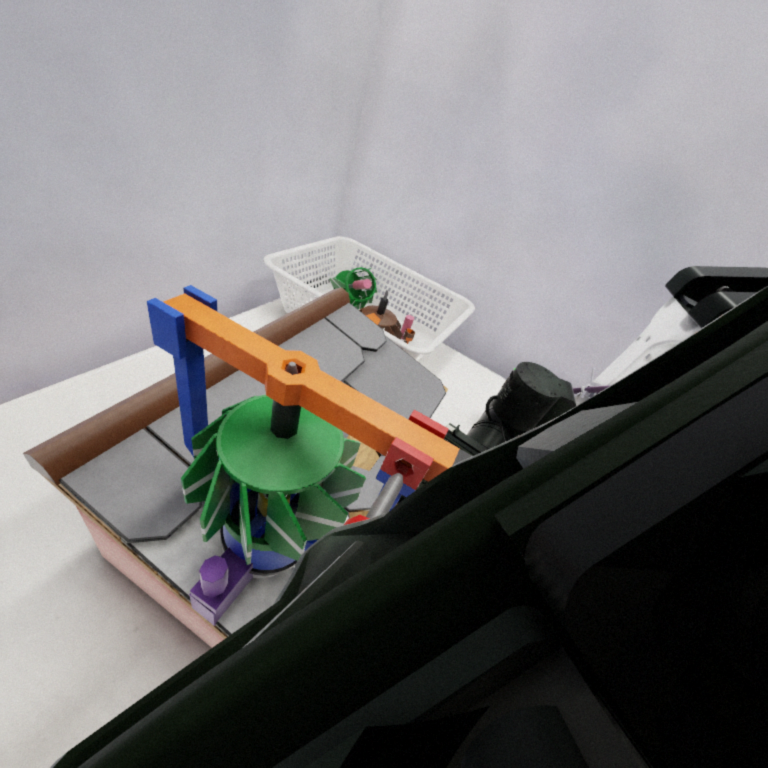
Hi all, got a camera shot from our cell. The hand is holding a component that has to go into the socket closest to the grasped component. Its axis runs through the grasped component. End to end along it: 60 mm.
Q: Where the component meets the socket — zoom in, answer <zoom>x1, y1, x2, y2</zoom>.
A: <zoom>340, 430, 460, 550</zoom>
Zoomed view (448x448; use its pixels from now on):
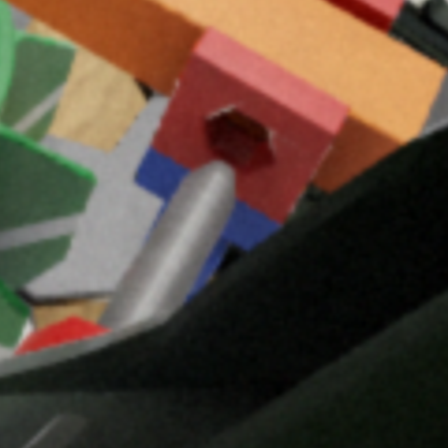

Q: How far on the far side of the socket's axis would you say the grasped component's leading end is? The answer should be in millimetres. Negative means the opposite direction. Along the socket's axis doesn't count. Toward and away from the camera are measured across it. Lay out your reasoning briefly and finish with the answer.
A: Leading end at x=220, y=172, socket at x=238, y=140
Gap along the axis ≈ 7.9 mm
Pushed straight in, it lands at x=249, y=123
Its miss has a component of 20.2 px towards the camera
Scale that way ≈ 5.84 px/mm
Offset = 20.2 / 5.84 = 3.5 mm
So: -3.5

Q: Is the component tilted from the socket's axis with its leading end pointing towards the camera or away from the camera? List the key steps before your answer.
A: If it were straight, the component would be seen about 52° from end-on
It's seen about 41° from end-on
Its back end leans 52 - 41 = 11° towards the camera, so its leading end points away from the camera
So: Away

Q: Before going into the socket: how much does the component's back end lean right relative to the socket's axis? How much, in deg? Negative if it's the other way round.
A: 0
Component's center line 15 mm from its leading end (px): x=170, y=261
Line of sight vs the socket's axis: 50 degrees
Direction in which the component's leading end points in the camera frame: [0.36, -0.36, 0.86]
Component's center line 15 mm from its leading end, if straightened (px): x=159, y=278
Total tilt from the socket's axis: 11 degrees
